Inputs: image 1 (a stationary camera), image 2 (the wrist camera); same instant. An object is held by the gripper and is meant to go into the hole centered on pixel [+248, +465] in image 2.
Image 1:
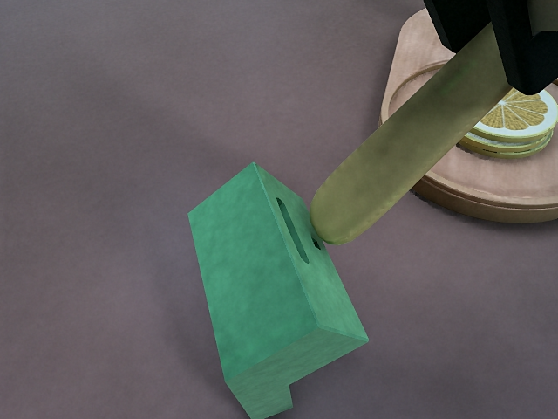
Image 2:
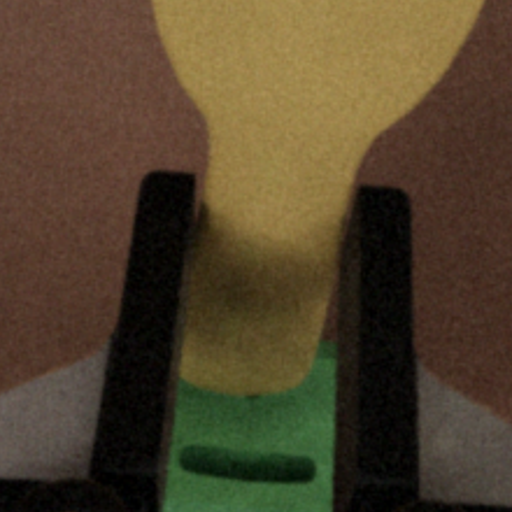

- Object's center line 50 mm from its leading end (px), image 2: (256, 300)
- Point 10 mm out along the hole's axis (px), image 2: (256, 444)

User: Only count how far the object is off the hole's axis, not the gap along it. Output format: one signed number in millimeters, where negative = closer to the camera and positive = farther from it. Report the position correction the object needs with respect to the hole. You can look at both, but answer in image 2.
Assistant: -13.0

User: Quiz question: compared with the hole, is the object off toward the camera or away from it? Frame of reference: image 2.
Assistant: Away from it
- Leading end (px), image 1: (315, 231)
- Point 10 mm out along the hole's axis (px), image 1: (317, 210)
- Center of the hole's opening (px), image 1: (291, 228)
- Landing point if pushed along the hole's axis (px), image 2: (236, 391)
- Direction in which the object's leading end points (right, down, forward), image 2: [-0.15, 0.46, 0.88]
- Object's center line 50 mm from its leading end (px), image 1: (432, 118)

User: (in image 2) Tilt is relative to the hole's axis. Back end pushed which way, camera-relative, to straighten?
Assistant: Away from the camera.

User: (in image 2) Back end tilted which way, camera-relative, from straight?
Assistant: Toward the camera.
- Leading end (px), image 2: (237, 387)
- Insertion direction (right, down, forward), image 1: [-0.77, 0.56, 0.30]
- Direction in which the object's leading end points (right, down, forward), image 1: [-0.63, 0.67, 0.39]

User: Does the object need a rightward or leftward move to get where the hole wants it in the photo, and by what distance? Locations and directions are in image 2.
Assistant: Rightward, 6.8 mm

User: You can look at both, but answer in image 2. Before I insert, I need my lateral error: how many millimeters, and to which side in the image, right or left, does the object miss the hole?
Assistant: 6.8 mm, left
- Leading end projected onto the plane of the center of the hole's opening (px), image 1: (310, 234)

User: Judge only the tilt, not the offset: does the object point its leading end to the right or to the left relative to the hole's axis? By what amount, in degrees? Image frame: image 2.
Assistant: Right, 1°
